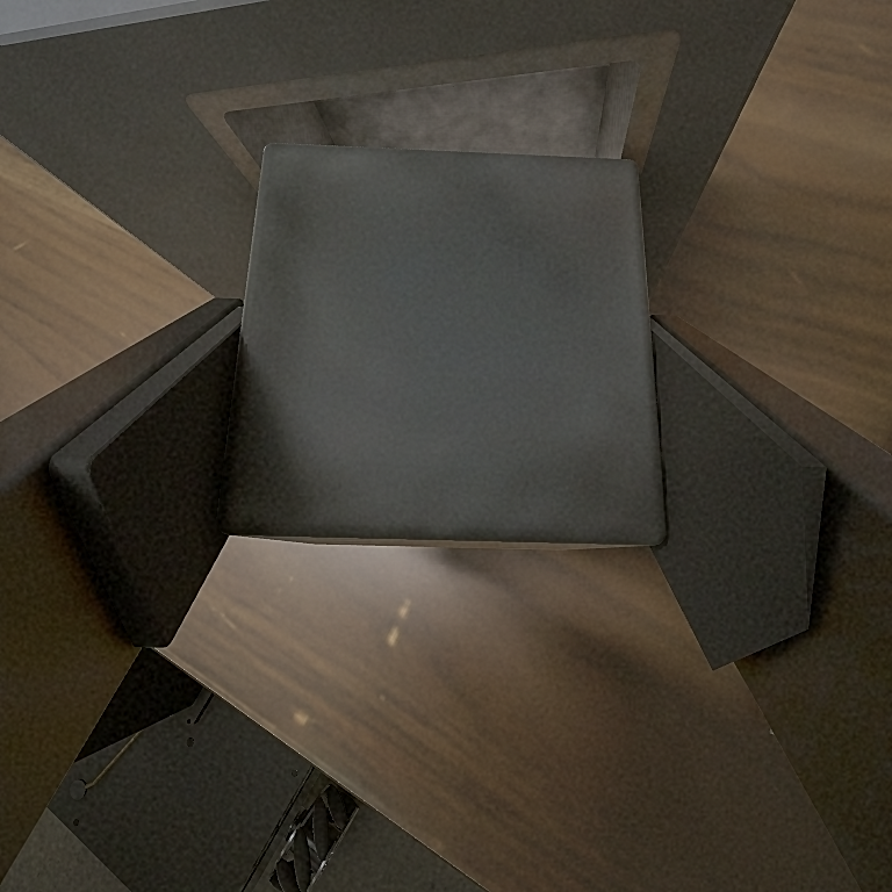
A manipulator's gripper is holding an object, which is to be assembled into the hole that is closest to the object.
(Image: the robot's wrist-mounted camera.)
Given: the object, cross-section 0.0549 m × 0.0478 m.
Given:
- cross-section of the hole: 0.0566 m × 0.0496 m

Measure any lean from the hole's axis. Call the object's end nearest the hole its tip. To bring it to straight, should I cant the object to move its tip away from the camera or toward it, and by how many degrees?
Tip toward the camera, 2.5°
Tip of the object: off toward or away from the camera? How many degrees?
Away, 2.5°
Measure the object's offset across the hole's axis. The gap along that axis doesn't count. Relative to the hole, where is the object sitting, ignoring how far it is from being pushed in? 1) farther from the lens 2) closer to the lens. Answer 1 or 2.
1
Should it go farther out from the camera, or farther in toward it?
Farther in toward the camera, 6.7 mm.
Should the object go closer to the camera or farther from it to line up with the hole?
Closer
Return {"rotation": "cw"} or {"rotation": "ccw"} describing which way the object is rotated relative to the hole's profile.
{"rotation": "cw"}
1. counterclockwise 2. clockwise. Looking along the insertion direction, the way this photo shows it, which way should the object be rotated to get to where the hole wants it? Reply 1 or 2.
1
